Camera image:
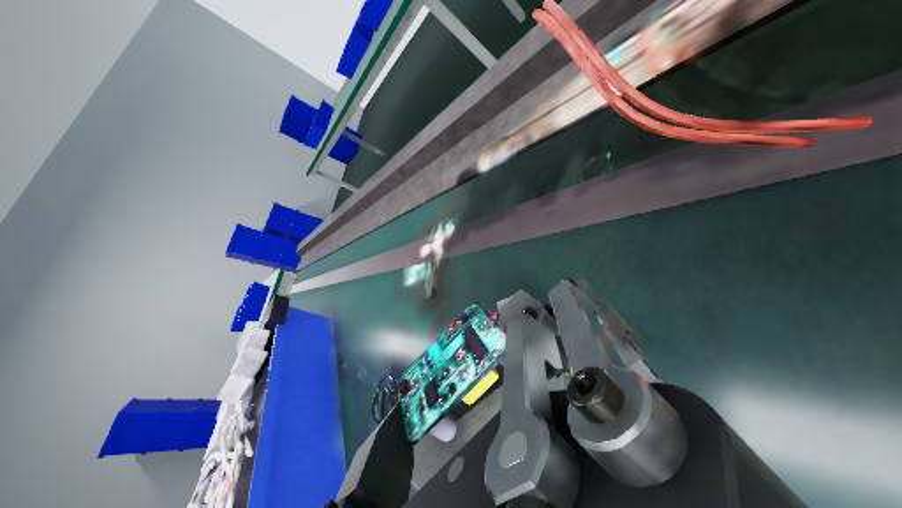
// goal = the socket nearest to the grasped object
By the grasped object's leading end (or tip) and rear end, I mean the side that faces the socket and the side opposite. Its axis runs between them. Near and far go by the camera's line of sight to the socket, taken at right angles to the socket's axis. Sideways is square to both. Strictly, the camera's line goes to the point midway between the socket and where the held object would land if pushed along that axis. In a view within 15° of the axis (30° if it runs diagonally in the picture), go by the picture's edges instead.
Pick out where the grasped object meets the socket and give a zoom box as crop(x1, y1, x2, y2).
crop(410, 250, 660, 500)
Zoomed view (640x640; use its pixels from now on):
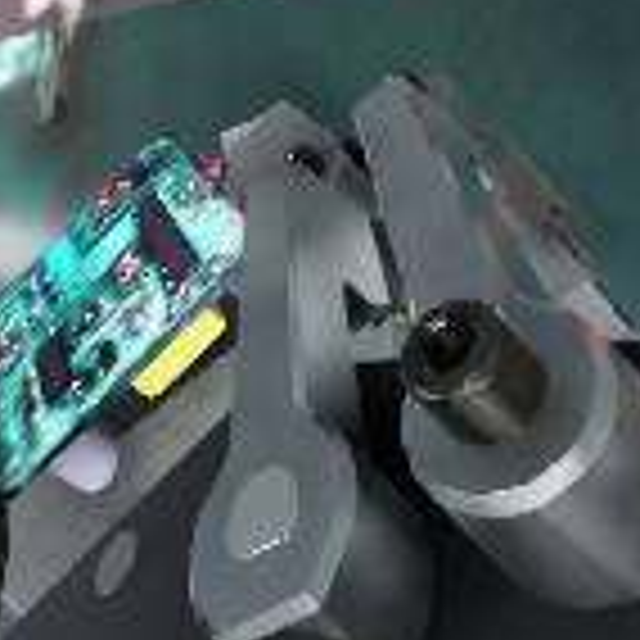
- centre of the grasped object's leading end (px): (166, 343)
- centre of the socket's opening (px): (152, 339)
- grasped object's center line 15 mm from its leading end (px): (118, 306)
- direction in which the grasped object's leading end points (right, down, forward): [0.66, 0.64, 0.39]
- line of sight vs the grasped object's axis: 47°
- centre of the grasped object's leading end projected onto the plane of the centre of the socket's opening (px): (185, 363)
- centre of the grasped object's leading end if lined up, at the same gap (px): (135, 320)
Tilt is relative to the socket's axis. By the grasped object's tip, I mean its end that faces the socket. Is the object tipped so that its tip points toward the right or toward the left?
Its tip points toward the right.
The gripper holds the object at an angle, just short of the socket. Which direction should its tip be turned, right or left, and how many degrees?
Left, 8 degrees
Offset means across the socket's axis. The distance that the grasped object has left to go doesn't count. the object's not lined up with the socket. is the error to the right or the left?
to the right
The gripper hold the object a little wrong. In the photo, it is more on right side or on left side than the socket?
Right side
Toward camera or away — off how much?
11.3 mm toward the camera.
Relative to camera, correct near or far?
Far
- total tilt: 8°
